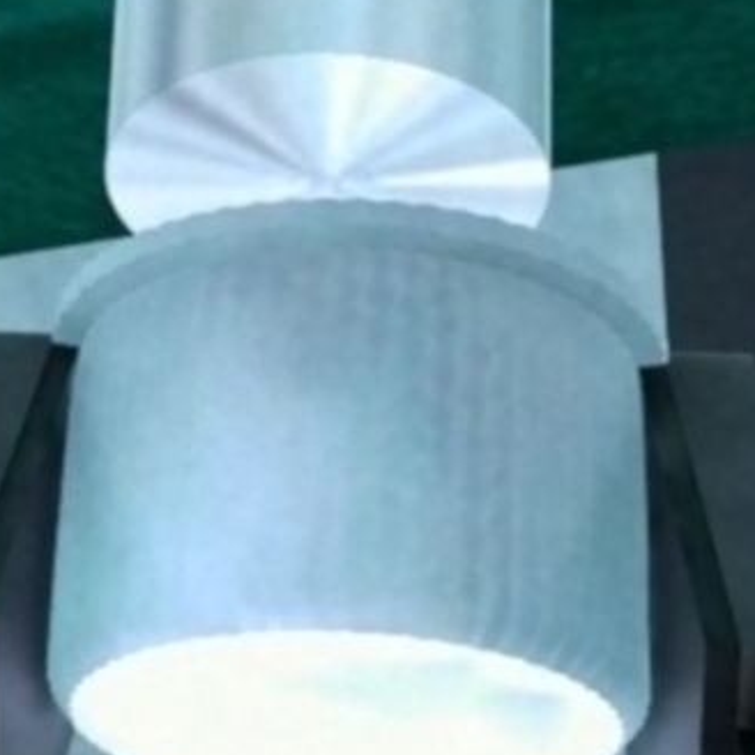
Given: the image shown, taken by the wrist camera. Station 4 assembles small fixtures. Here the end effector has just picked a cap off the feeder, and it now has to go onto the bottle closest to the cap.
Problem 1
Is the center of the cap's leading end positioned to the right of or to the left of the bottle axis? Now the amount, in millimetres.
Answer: right, 2.0 mm
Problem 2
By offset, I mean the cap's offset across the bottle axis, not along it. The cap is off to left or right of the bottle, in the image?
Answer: Right
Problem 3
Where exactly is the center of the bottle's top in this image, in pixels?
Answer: [327, 187]
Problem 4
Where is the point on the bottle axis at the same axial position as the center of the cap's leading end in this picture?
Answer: [322, 332]
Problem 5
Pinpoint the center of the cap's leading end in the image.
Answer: [358, 344]
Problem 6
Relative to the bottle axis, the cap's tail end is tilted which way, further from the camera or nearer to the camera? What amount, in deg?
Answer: further, 4°
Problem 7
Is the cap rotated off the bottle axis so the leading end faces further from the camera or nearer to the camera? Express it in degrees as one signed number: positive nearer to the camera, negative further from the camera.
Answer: 4
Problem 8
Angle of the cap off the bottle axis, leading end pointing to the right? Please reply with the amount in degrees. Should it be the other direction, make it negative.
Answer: 1
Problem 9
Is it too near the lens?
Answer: No
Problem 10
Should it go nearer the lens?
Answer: Yes
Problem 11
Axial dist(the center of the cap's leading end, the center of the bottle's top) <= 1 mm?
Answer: no
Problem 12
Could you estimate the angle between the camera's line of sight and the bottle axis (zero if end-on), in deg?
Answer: 57°
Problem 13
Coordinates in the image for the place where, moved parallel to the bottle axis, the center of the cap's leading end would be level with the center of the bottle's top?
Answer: [361, 199]
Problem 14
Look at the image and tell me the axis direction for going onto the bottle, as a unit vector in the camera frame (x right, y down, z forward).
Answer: [0.05, -0.79, 0.61]
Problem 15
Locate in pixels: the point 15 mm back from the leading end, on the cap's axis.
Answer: [349, 598]
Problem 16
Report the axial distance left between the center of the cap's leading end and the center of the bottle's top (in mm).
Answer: 9.7 mm
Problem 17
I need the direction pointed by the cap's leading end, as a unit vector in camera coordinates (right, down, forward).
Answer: [0.06, -0.83, 0.55]
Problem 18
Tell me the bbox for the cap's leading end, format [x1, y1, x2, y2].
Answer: [54, 198, 665, 465]
